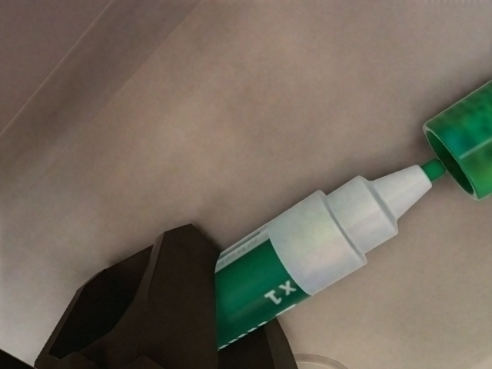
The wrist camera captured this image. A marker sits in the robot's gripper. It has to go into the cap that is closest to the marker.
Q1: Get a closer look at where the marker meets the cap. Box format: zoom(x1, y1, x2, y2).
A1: zoom(292, 100, 492, 300)
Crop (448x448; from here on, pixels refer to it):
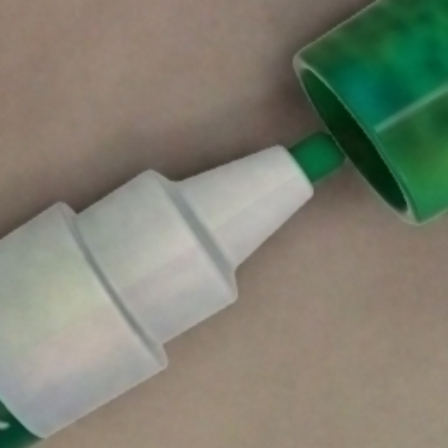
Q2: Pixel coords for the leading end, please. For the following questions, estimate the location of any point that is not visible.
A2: (335,145)
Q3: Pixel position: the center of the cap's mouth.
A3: (351,140)
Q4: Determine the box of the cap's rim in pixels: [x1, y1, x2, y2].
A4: [301, 69, 405, 212]
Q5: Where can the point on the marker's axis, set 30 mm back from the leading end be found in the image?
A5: (39,327)
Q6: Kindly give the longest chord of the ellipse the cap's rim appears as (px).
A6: 175 px
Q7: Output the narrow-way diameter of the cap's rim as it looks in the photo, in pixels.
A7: 26 px
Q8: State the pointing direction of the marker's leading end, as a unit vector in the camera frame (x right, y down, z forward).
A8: [0.80, -0.55, -0.23]
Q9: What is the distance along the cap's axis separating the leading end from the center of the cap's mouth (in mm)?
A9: 1.0 mm
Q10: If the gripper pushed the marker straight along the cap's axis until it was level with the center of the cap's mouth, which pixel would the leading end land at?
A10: (345,138)
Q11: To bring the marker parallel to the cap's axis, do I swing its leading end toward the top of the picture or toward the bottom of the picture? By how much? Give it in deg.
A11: Down, 1°
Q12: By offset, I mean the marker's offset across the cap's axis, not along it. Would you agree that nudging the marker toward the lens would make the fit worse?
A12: No
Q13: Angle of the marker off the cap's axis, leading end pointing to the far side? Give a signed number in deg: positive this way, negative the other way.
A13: 0
